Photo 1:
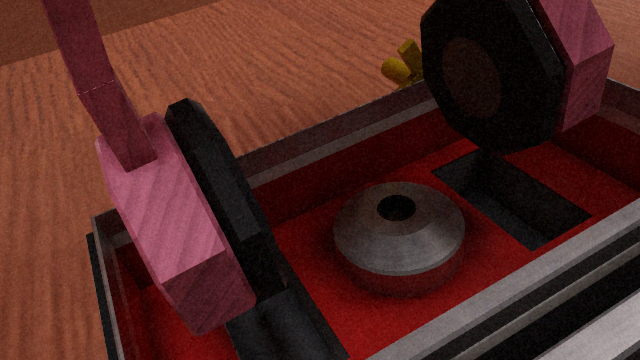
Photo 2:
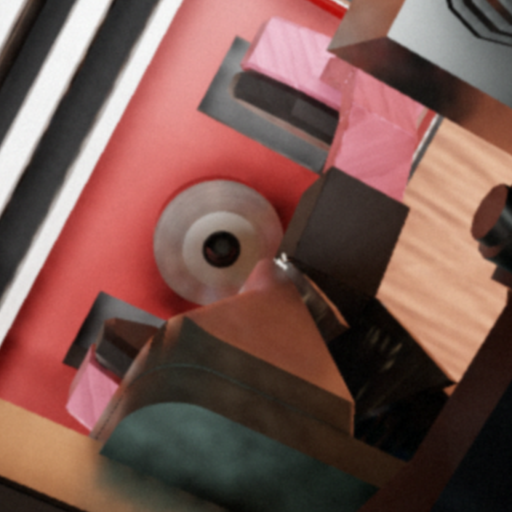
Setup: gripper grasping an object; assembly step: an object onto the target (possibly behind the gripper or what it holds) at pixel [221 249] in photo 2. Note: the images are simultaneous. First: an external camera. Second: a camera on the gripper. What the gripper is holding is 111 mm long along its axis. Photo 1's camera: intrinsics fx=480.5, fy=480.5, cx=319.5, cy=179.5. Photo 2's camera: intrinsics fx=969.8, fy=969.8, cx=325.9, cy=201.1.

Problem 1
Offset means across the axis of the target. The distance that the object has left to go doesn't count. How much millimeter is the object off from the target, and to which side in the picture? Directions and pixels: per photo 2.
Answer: 3.3 mm to the right
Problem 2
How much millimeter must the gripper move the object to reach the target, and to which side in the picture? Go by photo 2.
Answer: 3.3 mm to the left
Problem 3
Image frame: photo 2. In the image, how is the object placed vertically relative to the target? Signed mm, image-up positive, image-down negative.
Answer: +5.8 mm
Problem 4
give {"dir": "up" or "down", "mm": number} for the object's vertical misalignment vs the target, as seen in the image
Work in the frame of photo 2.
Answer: {"dir": "up", "mm": 5.8}
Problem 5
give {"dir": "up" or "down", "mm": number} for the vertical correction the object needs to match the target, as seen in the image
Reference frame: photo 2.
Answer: {"dir": "down", "mm": 5.8}
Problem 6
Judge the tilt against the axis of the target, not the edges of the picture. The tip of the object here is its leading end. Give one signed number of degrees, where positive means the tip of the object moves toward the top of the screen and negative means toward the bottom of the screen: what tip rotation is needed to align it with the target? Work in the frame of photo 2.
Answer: 4.4
